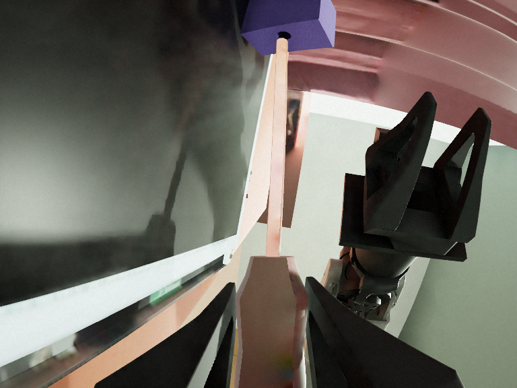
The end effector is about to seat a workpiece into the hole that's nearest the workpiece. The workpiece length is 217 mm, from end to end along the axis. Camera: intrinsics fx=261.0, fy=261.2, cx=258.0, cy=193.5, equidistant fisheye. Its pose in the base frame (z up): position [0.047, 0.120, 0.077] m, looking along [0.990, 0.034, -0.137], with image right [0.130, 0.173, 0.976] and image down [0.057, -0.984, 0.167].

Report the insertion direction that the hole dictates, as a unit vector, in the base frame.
[0.00, 1.00, 0.00]
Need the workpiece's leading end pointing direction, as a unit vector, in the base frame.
[0.13, 0.98, -0.15]
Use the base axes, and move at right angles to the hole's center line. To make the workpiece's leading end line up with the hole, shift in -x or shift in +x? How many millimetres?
+x, 4 mm
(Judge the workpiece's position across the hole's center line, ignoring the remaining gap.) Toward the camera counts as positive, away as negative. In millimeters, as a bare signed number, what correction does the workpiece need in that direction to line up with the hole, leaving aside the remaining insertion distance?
-4
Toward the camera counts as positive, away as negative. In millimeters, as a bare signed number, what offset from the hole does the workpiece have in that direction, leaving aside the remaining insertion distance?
4
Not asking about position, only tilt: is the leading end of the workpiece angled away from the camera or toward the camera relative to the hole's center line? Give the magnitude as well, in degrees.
away, 9 degrees
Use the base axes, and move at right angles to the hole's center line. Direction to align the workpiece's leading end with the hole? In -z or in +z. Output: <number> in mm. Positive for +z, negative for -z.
0
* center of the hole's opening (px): (283, 35)
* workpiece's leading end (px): (282, 41)
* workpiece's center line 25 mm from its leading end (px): (282, 77)
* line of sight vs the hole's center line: 53 degrees
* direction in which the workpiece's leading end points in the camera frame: [0.04, -0.98, 0.18]
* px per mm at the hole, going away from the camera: 1.0
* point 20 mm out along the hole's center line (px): (278, 64)
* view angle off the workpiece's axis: 46 degrees
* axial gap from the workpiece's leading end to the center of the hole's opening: 7 mm
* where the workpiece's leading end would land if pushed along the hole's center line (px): (283, 31)
